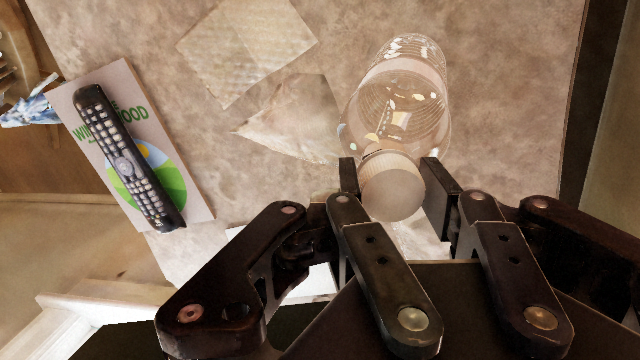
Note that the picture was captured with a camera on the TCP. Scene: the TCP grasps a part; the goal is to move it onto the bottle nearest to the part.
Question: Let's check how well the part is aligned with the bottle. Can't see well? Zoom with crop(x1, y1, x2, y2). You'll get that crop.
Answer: crop(330, 110, 450, 230)
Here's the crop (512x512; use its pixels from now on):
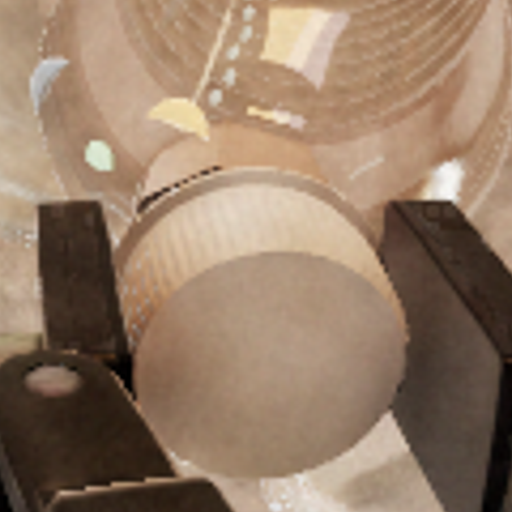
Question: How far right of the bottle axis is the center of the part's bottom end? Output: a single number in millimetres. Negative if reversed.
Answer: +2.6
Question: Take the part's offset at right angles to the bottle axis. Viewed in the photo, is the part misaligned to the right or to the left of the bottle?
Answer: Right
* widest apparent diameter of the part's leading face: 287 px
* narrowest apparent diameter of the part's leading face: 244 px
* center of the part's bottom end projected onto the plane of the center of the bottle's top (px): (249, 263)
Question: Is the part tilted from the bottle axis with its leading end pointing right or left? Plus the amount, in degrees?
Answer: left, 15.0 degrees
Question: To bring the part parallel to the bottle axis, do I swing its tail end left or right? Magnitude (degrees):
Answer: left, 15.0 degrees
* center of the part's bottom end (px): (242, 295)
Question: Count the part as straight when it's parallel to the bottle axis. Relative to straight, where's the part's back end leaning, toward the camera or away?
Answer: It's leaning toward the camera.
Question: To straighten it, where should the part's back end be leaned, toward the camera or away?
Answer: It should be leaned away from the camera.
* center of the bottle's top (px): (226, 264)
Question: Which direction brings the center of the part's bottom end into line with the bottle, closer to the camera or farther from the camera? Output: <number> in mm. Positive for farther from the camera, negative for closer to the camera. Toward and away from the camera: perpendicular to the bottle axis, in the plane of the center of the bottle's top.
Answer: +0.8
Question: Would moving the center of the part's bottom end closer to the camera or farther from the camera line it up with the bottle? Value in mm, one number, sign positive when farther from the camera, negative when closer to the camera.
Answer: +0.8
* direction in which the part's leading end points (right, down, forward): [0.00, -0.48, 0.88]
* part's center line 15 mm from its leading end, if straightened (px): (225, 371)
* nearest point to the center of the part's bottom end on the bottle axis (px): (217, 296)
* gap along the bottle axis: 7.0 mm
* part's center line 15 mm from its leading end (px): (267, 367)
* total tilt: 15.9 degrees
